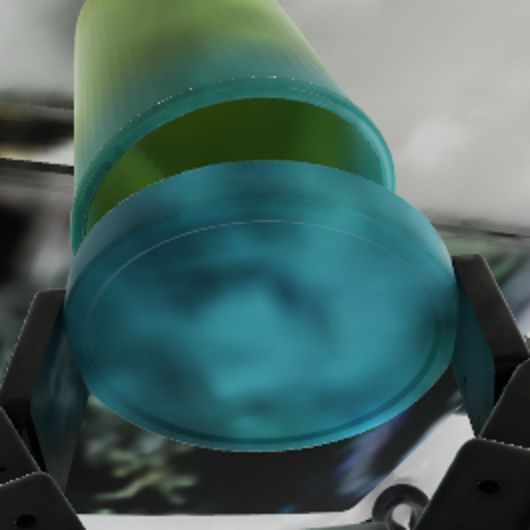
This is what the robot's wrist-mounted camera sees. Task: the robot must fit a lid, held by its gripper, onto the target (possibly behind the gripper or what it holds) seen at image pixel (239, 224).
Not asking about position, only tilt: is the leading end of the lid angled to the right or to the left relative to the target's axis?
Right

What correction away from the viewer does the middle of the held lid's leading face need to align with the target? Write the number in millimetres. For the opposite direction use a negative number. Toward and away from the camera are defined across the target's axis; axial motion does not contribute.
-2.6

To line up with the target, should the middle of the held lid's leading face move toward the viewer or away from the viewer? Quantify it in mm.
Toward, 2.6 mm

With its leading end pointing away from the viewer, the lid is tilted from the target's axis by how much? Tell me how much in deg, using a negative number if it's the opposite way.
3

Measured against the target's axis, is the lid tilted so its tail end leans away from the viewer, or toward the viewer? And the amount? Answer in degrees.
Toward, 3°

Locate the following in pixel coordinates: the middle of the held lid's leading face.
(261, 307)

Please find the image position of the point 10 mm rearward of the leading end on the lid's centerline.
(263, 349)

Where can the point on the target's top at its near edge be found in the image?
(196, 95)

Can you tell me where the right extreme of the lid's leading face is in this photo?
(453, 274)

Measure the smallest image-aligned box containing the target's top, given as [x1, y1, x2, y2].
[71, 85, 397, 335]

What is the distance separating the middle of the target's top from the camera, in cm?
18.1 cm

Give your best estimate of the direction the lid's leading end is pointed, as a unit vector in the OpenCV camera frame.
[-0.07, -0.71, 0.70]

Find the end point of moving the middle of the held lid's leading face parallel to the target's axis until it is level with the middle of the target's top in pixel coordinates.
(237, 234)
